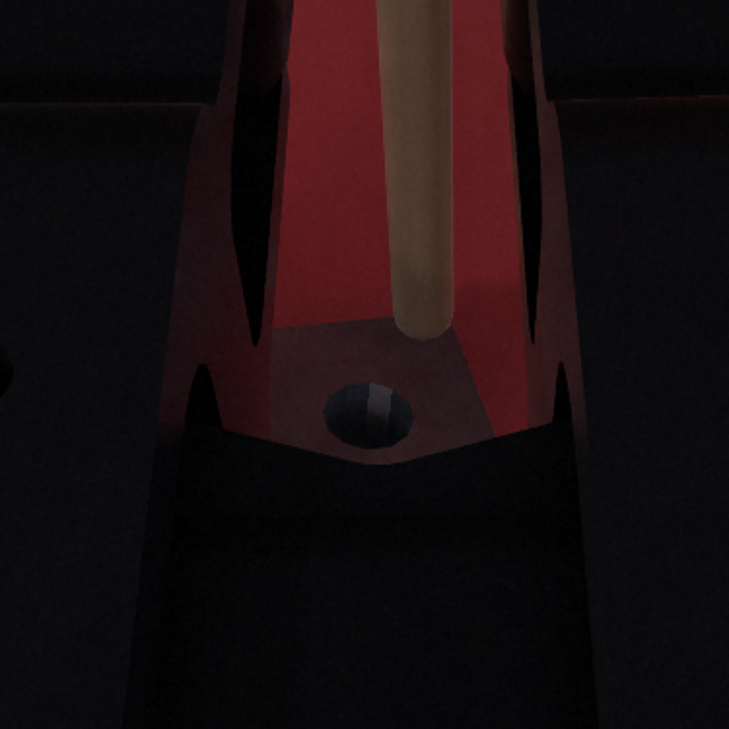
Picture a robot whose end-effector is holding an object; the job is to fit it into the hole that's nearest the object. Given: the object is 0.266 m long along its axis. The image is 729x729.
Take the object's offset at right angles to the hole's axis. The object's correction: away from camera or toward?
Toward the camera.
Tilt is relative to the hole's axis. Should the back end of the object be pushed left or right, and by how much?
Right, 5°
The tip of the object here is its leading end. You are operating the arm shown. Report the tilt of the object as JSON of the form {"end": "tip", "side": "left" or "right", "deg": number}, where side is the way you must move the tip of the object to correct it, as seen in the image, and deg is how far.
{"end": "tip", "side": "left", "deg": 5}
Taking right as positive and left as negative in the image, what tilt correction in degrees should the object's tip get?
-5°
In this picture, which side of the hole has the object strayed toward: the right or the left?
It has strayed toward the right.
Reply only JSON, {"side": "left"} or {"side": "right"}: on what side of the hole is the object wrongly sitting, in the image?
{"side": "right"}
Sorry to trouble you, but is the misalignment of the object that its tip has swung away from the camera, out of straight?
Yes
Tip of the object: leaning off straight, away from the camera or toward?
Away
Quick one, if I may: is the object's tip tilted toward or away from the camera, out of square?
Away
